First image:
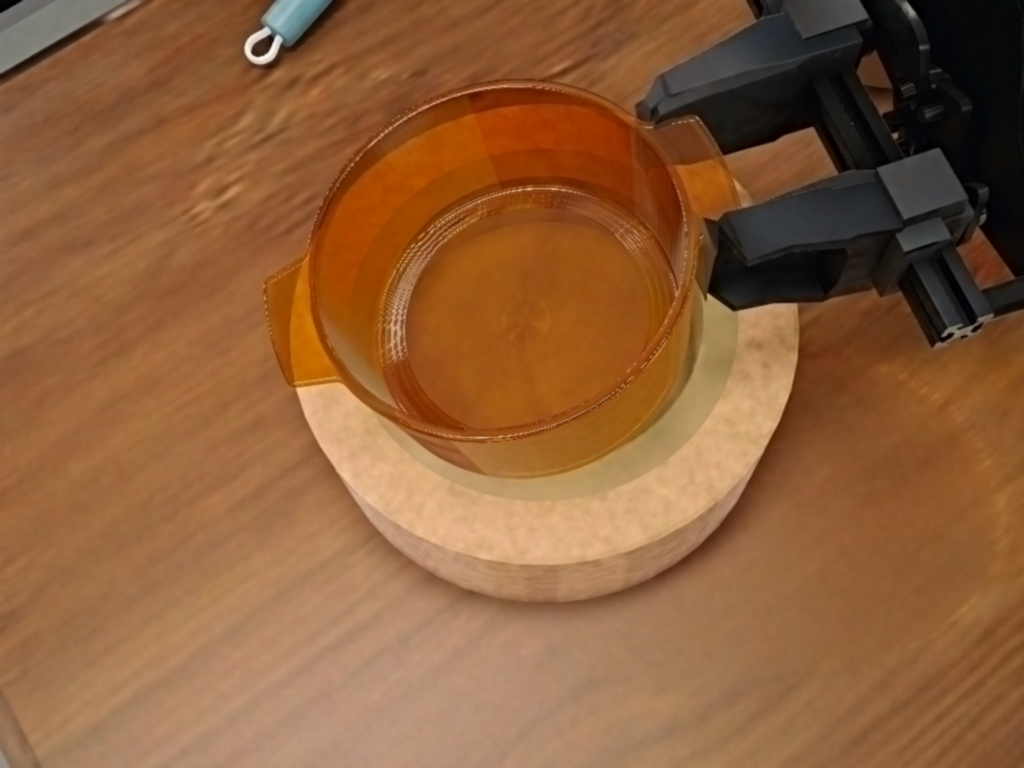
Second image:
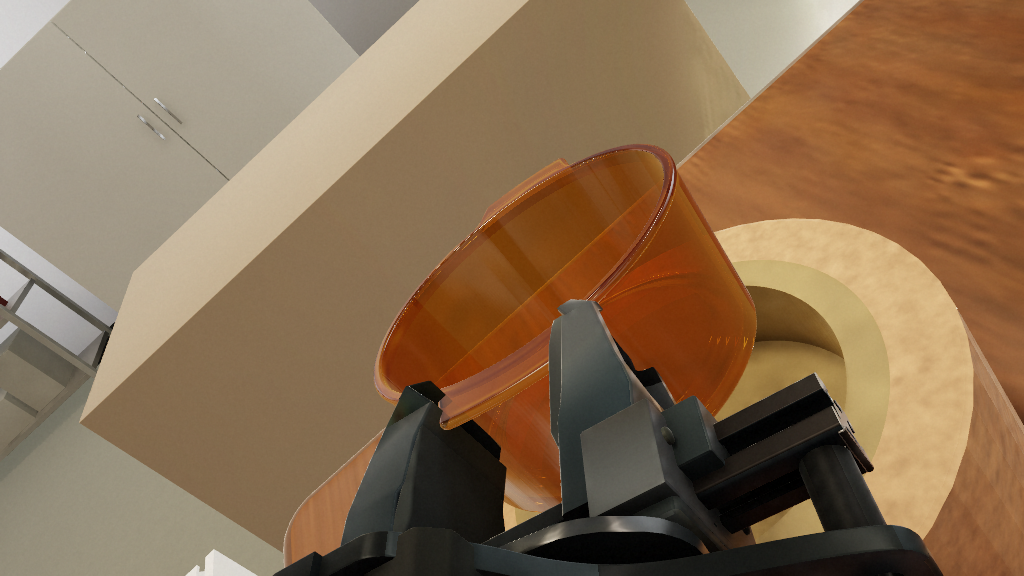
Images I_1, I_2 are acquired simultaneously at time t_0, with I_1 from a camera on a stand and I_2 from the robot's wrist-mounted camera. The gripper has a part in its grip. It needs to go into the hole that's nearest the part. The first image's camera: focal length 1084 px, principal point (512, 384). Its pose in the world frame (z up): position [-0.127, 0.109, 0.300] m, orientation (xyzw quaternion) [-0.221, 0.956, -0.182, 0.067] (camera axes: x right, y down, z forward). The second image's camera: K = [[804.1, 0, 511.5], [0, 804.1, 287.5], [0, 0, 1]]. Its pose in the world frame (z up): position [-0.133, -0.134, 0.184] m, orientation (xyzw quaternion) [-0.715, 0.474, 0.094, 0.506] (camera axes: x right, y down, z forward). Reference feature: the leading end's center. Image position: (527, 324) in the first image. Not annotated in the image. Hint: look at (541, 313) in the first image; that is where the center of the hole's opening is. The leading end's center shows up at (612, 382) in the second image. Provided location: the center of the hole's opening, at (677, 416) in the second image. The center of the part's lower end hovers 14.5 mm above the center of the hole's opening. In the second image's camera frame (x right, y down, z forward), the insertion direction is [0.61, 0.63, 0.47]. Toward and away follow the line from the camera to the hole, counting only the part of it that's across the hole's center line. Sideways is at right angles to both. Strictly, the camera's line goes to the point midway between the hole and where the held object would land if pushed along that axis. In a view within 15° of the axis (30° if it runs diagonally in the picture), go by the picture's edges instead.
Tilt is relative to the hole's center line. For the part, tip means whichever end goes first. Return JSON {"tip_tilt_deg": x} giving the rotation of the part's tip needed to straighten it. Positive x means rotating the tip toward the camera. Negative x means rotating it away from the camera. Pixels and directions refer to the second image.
{"tip_tilt_deg": -7.4}

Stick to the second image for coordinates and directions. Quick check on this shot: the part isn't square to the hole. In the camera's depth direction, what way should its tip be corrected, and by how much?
Away from the camera, 7.4°

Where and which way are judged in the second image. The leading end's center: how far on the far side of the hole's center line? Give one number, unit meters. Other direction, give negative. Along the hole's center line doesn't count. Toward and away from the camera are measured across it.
0.009

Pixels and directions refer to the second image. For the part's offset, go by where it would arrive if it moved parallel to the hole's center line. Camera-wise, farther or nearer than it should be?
Farther

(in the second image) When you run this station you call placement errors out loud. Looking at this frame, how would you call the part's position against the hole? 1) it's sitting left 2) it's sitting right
1

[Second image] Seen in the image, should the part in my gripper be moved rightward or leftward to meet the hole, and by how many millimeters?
Rightward, 6 mm
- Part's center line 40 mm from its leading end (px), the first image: (494, 249)
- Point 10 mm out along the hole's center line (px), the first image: (540, 295)
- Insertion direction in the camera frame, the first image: [0.05, 0.38, 0.92]
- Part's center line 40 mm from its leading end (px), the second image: (514, 263)
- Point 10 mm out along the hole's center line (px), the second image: (655, 393)
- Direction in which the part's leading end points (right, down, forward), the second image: [0.60, 0.72, 0.35]
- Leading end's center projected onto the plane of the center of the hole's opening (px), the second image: (643, 414)
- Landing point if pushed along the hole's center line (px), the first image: (529, 348)
